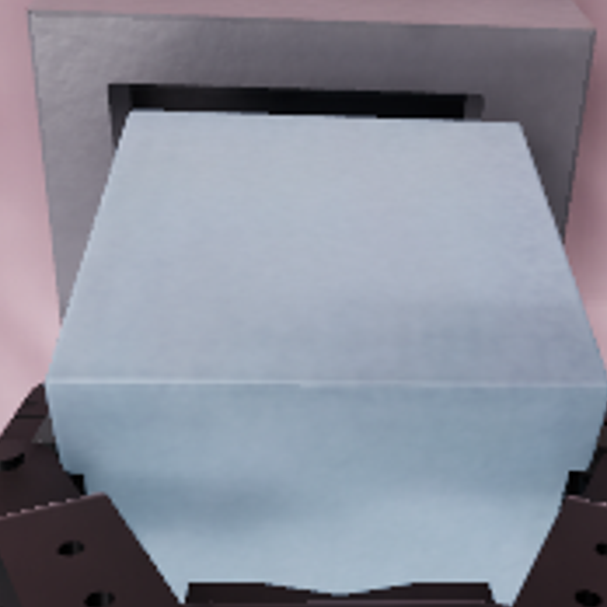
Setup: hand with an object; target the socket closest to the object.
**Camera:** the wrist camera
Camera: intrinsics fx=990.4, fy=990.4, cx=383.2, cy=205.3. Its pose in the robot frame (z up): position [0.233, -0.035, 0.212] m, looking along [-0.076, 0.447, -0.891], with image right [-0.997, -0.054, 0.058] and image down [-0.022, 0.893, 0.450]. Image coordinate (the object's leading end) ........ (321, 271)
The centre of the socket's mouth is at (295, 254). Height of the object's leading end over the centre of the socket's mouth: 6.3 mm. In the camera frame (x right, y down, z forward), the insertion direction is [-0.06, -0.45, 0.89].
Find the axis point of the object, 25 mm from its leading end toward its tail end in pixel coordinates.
(322, 356)
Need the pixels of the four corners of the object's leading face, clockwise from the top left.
(130, 107), (520, 120), (473, 400), (154, 398)
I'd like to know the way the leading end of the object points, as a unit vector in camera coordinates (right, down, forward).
[-0.06, -0.56, 0.83]
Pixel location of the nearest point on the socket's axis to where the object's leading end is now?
(295, 270)
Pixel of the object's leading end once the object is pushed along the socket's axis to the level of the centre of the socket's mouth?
(321, 255)
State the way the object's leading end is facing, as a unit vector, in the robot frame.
[0.01, -0.13, -0.99]
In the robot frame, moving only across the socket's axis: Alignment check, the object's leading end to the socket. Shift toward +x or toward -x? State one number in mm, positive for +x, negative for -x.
5.2
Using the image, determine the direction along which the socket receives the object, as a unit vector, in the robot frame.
[0.00, 0.00, -1.00]
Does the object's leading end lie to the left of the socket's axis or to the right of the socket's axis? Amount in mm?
5.2 mm right
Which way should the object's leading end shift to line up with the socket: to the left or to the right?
Left
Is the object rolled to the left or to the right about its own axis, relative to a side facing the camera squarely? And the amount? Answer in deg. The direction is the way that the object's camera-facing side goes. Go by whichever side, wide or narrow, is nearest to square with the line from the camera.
3° right
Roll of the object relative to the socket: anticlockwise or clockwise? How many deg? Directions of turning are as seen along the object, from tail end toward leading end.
1° clockwise
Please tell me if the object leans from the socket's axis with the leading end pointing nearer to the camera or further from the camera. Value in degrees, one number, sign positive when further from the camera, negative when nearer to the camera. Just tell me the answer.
-7
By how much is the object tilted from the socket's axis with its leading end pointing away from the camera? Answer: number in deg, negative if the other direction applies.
-7
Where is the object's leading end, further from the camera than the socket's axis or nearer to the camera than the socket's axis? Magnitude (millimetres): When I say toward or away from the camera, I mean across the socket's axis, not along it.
0.1 mm further
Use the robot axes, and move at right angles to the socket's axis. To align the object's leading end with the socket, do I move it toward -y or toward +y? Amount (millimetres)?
0.1 mm -y
